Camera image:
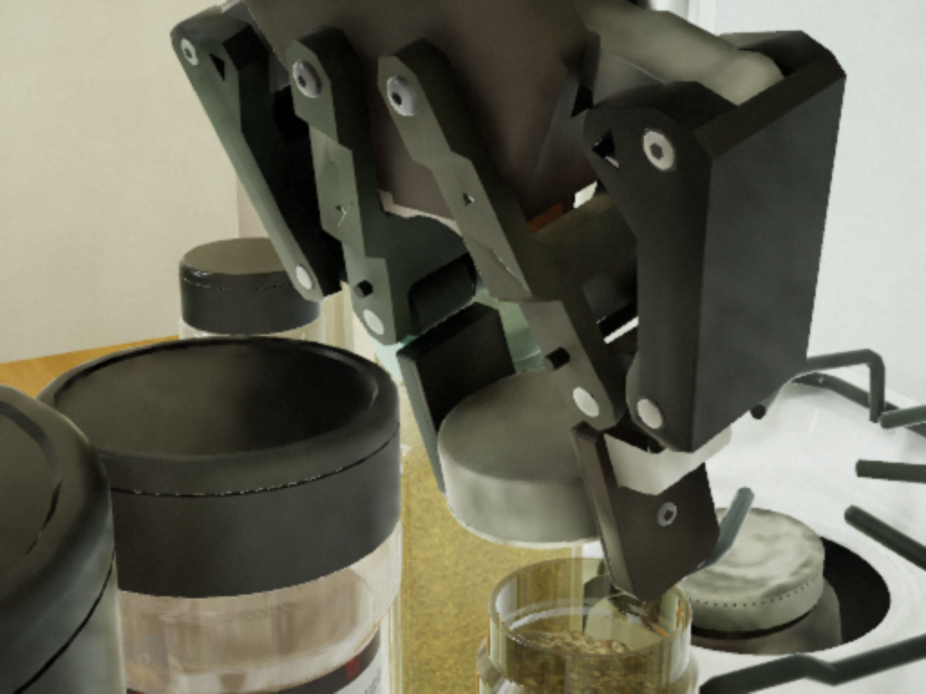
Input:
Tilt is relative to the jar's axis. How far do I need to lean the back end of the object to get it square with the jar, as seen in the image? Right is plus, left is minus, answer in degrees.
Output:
8.8°
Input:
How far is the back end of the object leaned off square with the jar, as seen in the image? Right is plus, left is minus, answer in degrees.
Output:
-8.8°
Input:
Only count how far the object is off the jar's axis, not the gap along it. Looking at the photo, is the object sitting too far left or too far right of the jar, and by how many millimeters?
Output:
Too far left, 5.1 mm
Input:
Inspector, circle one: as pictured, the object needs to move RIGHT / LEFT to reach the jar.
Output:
Right
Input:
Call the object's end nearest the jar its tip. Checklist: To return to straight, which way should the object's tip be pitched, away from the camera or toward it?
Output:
The tip should be pitched 6.6° toward the camera.
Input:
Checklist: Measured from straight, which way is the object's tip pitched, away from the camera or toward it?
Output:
The tip is pitched 6.6° away from the camera.
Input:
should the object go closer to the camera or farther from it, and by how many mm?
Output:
closer to the camera, 1.2 mm
